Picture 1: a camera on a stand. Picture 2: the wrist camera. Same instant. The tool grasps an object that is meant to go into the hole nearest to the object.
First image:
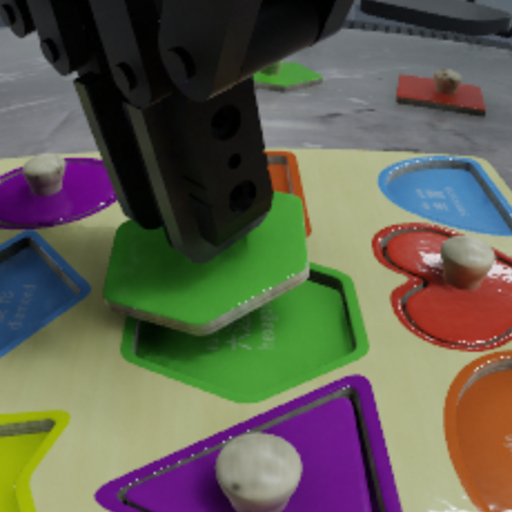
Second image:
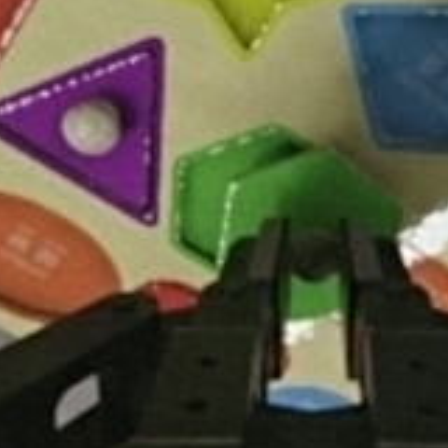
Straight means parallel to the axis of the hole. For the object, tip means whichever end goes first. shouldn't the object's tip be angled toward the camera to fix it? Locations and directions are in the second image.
yes

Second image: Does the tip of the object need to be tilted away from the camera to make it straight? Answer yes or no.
no

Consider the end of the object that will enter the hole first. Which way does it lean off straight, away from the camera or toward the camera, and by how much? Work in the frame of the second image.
Away from the camera, 13.1°

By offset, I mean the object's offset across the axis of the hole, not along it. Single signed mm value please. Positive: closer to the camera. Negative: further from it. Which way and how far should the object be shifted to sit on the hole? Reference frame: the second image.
-1

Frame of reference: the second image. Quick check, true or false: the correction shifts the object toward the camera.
False

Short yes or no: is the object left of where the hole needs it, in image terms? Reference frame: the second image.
No

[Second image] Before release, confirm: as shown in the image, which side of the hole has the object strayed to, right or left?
Right
